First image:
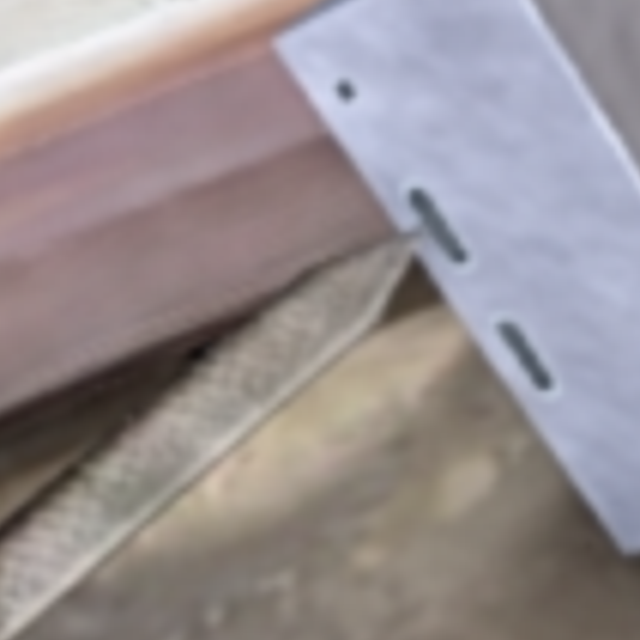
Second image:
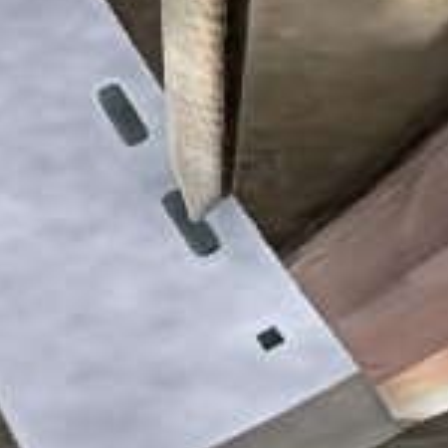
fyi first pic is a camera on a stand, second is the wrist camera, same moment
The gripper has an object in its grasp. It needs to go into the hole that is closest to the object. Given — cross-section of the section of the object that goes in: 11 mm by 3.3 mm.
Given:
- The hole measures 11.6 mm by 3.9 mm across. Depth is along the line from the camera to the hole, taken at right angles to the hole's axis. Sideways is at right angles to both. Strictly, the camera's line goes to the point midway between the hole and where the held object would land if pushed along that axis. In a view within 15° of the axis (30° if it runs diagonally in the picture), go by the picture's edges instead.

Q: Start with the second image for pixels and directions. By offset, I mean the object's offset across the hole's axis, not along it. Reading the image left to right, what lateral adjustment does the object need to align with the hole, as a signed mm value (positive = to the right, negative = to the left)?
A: -1.4 mm

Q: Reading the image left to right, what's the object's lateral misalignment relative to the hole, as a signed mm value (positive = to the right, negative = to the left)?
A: +1.4 mm

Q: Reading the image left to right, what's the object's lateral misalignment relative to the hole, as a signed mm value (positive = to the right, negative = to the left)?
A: +1.4 mm

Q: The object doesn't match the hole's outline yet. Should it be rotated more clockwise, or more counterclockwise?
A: It should be rotated more clockwise.

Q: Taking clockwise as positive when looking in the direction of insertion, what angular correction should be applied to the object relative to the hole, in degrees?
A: 12°

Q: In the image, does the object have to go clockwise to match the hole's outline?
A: Yes.

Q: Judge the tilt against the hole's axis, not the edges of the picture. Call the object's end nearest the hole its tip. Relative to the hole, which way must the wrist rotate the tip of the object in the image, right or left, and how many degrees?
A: Right, 15 degrees

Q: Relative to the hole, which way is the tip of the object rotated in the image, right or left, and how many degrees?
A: Left, 15 degrees

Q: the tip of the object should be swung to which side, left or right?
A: right
